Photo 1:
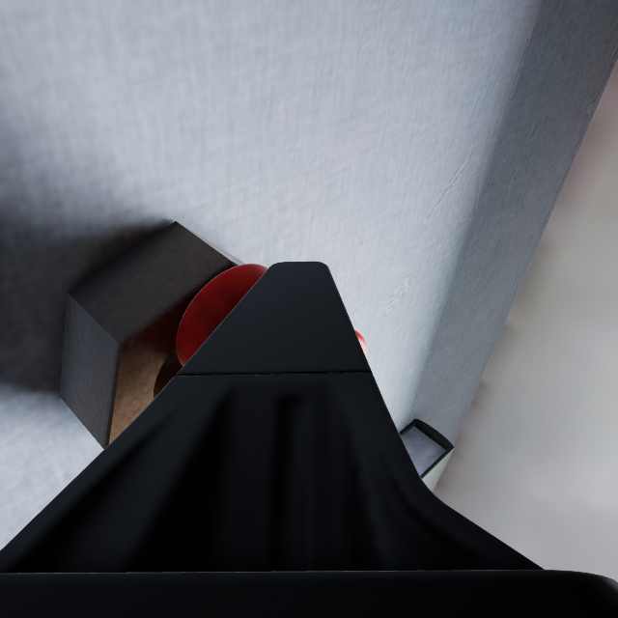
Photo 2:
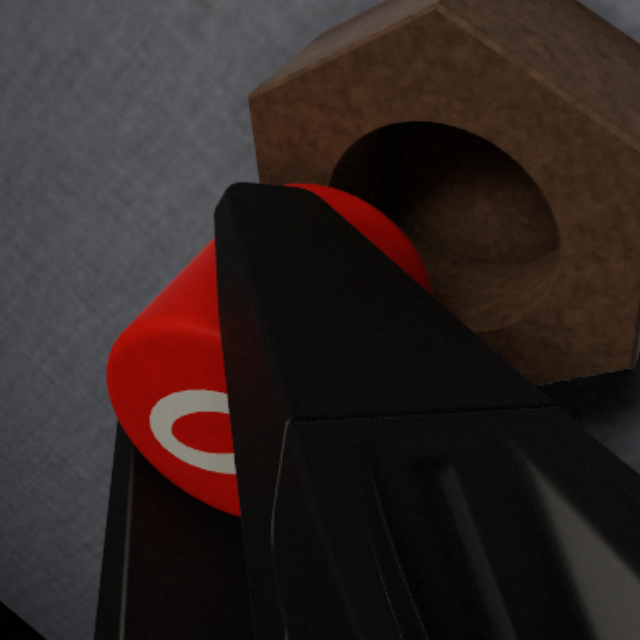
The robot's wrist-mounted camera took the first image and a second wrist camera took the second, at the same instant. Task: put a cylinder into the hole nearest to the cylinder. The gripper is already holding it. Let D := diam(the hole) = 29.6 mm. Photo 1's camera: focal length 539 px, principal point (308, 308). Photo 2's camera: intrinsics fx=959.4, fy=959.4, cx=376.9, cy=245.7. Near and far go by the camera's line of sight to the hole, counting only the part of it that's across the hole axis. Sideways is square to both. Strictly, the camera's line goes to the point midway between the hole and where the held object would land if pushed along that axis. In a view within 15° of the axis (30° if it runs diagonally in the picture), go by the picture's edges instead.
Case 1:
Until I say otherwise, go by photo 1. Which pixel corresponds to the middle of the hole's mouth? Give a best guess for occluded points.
(207, 367)

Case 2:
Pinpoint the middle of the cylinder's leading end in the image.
(227, 317)

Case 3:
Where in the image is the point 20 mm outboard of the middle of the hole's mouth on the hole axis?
(264, 418)

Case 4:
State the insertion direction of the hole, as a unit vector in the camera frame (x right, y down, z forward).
[-0.71, -0.51, 0.49]

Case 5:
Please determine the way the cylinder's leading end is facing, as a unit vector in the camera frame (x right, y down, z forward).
[-0.71, -0.51, 0.49]

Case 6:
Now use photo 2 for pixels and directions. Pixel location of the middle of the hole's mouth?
(438, 233)

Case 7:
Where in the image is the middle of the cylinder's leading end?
(332, 275)

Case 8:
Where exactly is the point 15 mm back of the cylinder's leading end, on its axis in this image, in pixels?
(277, 348)

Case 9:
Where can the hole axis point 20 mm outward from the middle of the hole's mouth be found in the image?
(371, 333)

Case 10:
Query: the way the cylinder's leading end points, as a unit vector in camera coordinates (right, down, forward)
[0.39, -0.54, 0.75]

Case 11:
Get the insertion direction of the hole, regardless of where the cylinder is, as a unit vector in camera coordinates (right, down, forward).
[0.40, -0.54, 0.74]

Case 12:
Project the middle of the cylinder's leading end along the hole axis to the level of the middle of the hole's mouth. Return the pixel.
(340, 265)

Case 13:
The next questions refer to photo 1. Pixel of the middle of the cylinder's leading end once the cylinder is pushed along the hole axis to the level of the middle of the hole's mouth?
(220, 312)

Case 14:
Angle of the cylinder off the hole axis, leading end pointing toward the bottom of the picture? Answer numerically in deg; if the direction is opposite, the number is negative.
-0.5

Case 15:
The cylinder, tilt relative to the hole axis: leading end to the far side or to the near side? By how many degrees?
0.0°

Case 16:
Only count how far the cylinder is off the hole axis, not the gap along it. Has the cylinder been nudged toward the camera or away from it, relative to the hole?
Toward it

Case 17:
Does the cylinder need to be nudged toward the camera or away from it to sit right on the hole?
Away from it
